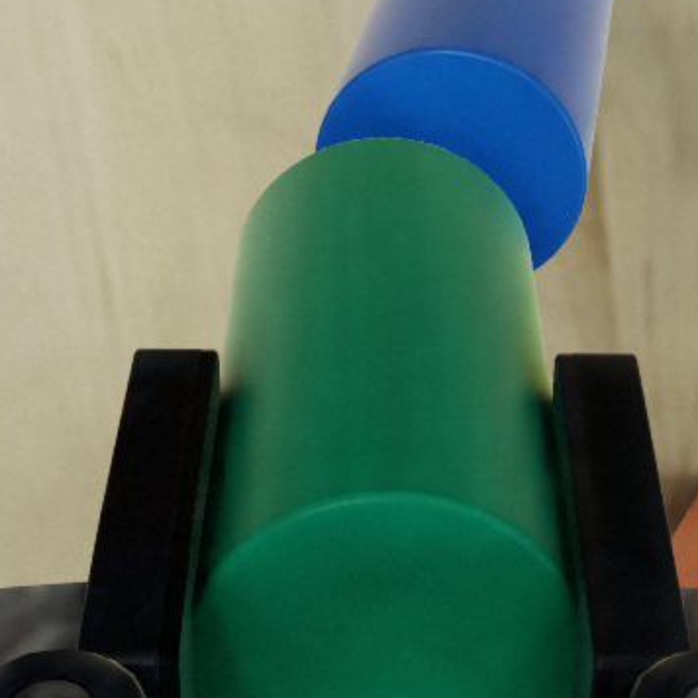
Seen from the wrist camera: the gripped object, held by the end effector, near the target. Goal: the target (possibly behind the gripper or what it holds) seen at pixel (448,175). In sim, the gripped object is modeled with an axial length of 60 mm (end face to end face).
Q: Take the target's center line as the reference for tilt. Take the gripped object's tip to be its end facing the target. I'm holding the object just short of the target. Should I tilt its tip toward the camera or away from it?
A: Toward the camera.
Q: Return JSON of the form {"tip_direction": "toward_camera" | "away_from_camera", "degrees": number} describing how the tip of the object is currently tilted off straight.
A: {"tip_direction": "away_from_camera", "degrees": 4}
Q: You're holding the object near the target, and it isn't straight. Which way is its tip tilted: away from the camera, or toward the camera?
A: away
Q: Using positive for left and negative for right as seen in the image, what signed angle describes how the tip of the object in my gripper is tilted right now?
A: 8°
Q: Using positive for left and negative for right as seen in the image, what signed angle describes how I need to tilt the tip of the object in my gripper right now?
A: -8°
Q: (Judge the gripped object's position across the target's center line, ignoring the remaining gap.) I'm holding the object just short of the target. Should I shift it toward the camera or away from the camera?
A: I should shift it toward the camera.
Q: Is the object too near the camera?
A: No
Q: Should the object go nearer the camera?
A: Yes
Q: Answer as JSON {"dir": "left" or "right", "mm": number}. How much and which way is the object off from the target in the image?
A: {"dir": "left", "mm": 3.7}
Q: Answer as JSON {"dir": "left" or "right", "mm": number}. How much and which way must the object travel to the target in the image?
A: {"dir": "right", "mm": 3.7}
